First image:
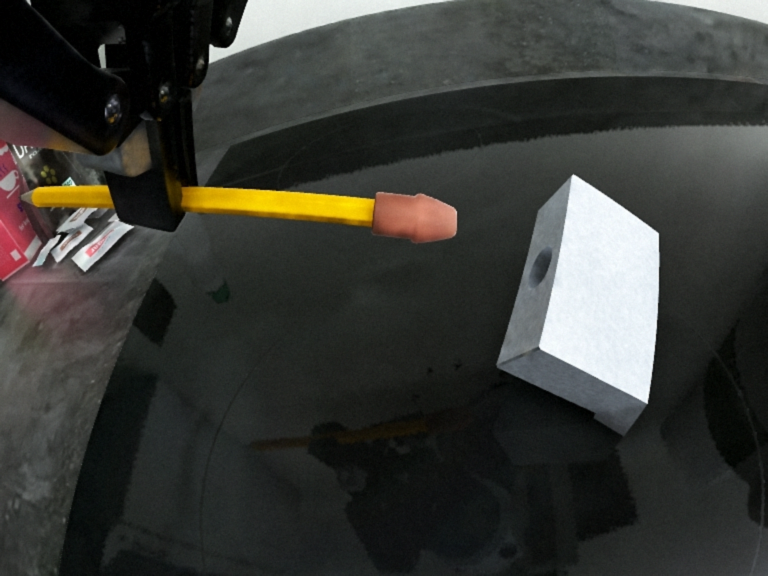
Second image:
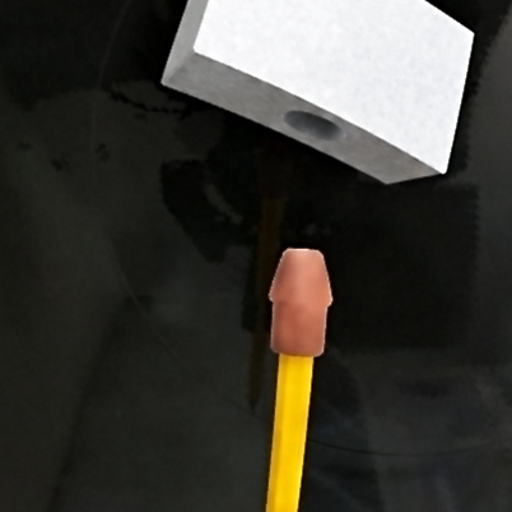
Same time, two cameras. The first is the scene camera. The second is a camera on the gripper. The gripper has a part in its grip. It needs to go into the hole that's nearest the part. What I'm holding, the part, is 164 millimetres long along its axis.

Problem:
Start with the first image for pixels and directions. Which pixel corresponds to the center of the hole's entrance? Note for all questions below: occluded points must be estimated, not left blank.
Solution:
(540, 267)

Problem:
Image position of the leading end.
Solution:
(455, 223)

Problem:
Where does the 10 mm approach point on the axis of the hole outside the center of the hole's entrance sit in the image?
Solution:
(512, 251)

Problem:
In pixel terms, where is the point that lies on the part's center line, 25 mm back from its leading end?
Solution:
(364, 212)

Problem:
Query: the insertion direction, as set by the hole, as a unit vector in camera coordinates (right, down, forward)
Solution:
[0.90, 0.44, 0.02]

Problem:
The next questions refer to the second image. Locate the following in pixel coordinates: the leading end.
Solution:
(303, 249)

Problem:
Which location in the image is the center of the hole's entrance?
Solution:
(313, 126)

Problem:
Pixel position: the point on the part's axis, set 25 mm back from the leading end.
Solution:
(295, 362)

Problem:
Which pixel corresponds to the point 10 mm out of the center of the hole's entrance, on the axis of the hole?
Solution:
(303, 164)

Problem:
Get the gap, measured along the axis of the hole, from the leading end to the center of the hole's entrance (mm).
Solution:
29.4

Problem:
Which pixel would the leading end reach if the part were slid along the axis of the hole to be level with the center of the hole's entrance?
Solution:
(336, 128)

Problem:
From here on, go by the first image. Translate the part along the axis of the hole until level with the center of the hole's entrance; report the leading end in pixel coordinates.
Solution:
(545, 271)

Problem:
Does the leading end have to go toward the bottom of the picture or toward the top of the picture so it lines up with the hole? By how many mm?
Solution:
0.2 mm up

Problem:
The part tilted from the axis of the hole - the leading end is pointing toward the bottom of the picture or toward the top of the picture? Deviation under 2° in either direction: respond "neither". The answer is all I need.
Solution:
up

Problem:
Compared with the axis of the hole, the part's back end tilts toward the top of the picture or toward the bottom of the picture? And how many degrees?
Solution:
19° down

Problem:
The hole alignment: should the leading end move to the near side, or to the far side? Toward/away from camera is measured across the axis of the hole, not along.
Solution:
far side
